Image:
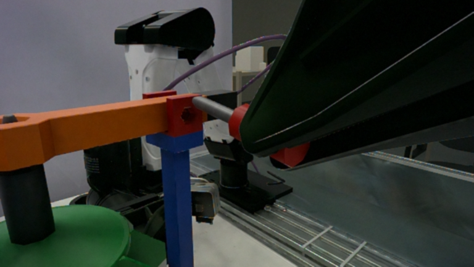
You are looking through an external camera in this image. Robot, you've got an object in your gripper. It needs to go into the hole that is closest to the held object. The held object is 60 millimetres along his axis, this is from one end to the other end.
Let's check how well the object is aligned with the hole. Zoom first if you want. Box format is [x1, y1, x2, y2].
[150, 60, 250, 160]
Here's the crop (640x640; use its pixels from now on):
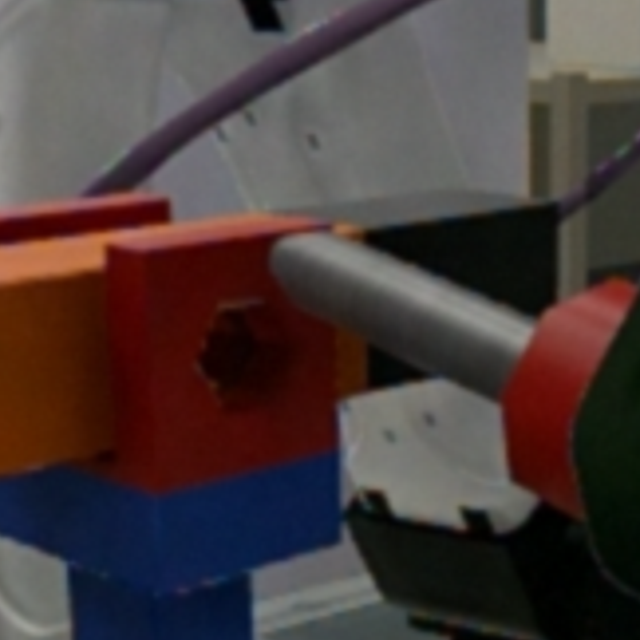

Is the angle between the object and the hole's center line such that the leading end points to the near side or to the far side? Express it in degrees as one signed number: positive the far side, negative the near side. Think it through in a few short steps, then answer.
If it were straight, the object would be seen about 40° from end-on
It's seen about 39° from end-on
Its rear end leans 40 - 39 = 1° to the near side, so its leading end points to the far side
So: 1

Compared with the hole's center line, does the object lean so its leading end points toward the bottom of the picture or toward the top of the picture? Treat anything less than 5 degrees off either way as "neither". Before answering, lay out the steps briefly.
Leading end at (286, 256)
30 mm back along its center line: (564, 384)
If it were straight, that would be at (595, 311)
The difference has a component of 77.6 px toward the bottom of the picture
At about 15.98 px/mm, that's 77.6 / 15.98 = 4.9 mm
Its rear end leans asin(4.9 / 30) = 9° that way, so its leading end points toward the top of the picture
So: Up

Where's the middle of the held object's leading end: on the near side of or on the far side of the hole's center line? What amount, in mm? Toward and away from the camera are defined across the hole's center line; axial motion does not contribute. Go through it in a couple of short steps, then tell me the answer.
Leading end at (286, 256), hole at (248, 354)
Gap along the axis ≈ 3.7 mm
Pushed straight in, it lands at (254, 251)
Its miss has a component of 13.5 px to the near side
Scale that way ≈ 10.51 px/mm
Offset = 13.5 / 10.51 = 1.3 mm
So: Near side, 1.3 mm
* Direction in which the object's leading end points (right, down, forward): [-0.67, -0.34, 0.66]
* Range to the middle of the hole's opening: 14.8 cm
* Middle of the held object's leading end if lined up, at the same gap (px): (279, 362)
